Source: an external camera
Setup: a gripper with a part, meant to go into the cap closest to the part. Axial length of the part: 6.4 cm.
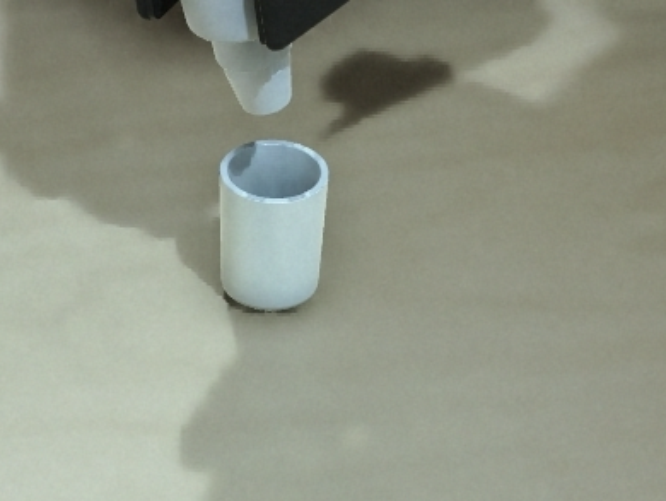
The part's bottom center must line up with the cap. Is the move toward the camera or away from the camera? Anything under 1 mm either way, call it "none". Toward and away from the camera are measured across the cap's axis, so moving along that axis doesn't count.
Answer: Away
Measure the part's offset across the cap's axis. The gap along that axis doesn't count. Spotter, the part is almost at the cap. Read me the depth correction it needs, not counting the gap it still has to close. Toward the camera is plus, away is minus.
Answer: -2.3 mm
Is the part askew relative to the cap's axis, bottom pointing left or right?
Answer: Right
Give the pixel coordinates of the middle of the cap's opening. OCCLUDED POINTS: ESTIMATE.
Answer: (274, 171)
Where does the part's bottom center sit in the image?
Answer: (267, 103)
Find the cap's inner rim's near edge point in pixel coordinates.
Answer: (273, 198)
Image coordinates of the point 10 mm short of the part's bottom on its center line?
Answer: (252, 43)
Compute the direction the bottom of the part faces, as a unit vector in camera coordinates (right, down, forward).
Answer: [0.21, 0.75, 0.63]
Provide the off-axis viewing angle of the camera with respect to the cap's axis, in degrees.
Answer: 55
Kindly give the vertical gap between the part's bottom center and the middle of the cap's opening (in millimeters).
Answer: 12.7
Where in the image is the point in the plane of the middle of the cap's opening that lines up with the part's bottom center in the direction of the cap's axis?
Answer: (265, 180)
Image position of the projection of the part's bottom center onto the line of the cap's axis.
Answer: (276, 94)
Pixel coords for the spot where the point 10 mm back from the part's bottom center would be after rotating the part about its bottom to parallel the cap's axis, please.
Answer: (269, 41)
